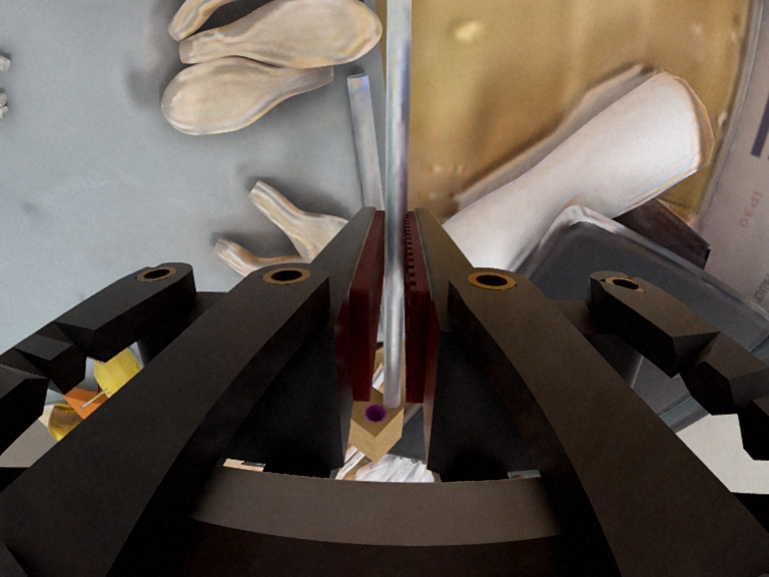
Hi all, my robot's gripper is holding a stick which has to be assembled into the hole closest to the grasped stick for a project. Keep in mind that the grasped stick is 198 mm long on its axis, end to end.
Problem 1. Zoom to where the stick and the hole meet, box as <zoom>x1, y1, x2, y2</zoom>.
<zoom>320, 320, 430, 430</zoom>
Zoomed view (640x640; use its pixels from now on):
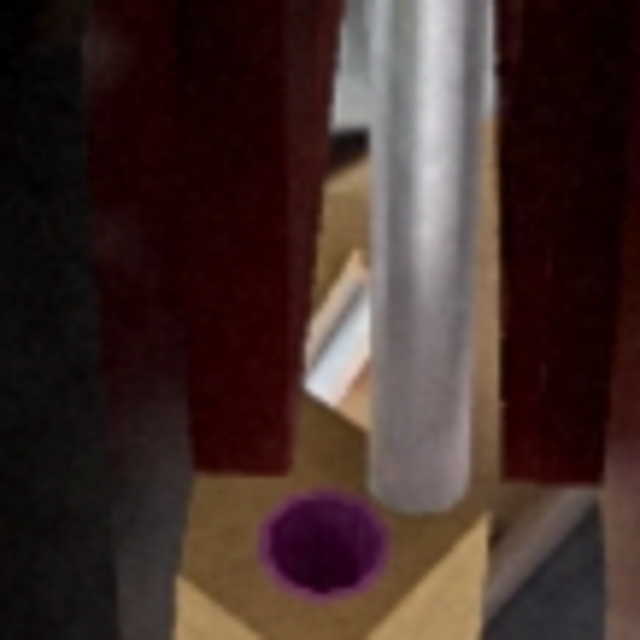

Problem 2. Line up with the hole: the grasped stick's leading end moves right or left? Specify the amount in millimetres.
Left, 6.6 mm

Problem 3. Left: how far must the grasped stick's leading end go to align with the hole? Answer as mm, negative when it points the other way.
6.6

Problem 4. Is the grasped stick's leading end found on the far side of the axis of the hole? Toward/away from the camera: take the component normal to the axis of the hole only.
Yes

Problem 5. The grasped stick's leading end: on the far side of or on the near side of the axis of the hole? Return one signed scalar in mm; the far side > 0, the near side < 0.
1.4

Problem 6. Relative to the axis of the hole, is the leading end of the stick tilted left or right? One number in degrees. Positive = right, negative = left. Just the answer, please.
0

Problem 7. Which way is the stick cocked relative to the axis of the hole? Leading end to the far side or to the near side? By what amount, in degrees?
Near side, 15°

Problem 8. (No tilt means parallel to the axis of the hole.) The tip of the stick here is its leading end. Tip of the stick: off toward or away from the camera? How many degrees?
Toward, 15°
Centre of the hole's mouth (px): (323, 544)
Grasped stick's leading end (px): (418, 481)
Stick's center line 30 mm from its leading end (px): (427, 134)
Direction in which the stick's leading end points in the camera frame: [-0.01, 0.89, 0.45]
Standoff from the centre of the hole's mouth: 6.7 mm
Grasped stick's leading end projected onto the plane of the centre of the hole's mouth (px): (416, 528)
